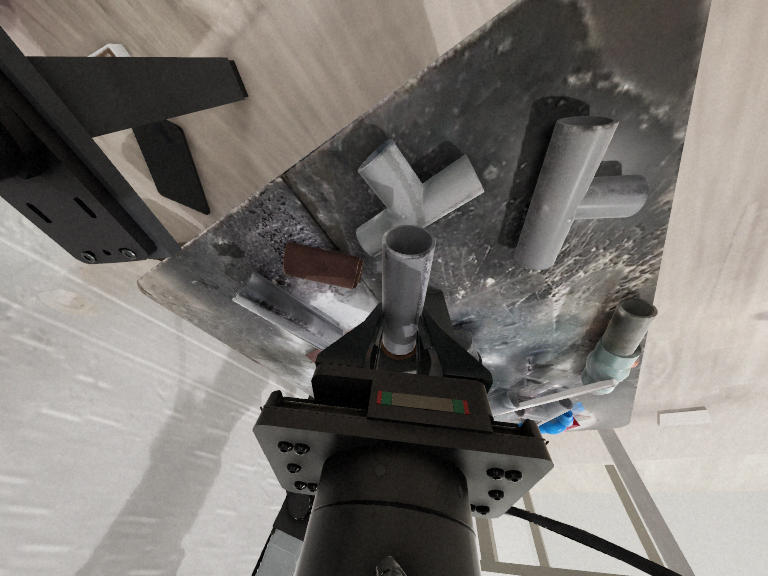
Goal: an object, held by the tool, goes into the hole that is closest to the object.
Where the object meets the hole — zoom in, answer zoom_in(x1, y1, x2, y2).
zoom_in(290, 200, 470, 380)
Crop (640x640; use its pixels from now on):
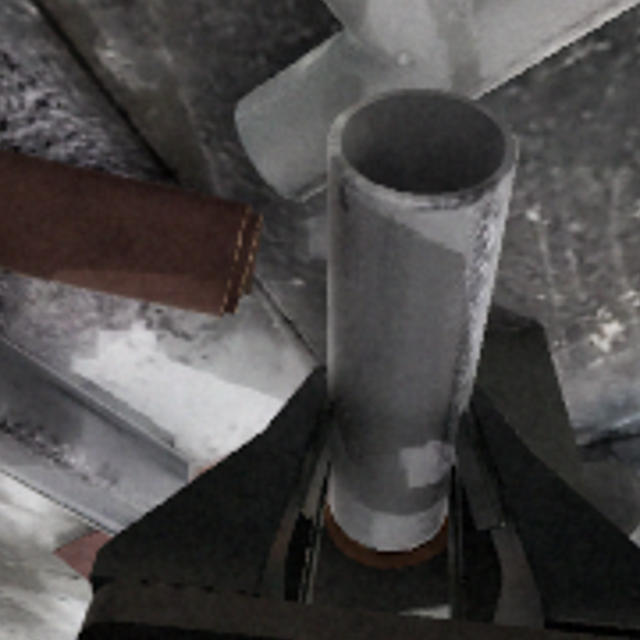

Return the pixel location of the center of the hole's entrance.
[397, 501]

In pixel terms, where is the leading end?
[388, 496]

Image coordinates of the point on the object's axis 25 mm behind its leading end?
[395, 432]

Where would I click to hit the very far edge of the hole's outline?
[381, 456]

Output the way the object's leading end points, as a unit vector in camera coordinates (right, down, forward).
[0.00, 0.67, 0.74]

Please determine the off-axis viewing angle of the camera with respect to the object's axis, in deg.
31

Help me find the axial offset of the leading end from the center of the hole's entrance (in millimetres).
8.6

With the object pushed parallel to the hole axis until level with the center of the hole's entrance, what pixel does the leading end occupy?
[396, 518]

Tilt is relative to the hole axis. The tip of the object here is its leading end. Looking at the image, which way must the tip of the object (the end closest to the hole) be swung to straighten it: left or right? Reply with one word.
right

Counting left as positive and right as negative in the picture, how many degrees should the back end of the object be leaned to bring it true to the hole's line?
13°

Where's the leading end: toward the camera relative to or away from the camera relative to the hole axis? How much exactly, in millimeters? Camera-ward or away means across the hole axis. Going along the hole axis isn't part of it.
4.5 mm toward

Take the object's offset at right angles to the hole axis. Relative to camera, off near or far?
Near

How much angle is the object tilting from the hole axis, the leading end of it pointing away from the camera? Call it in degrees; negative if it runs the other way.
9

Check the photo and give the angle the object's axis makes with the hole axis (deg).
15
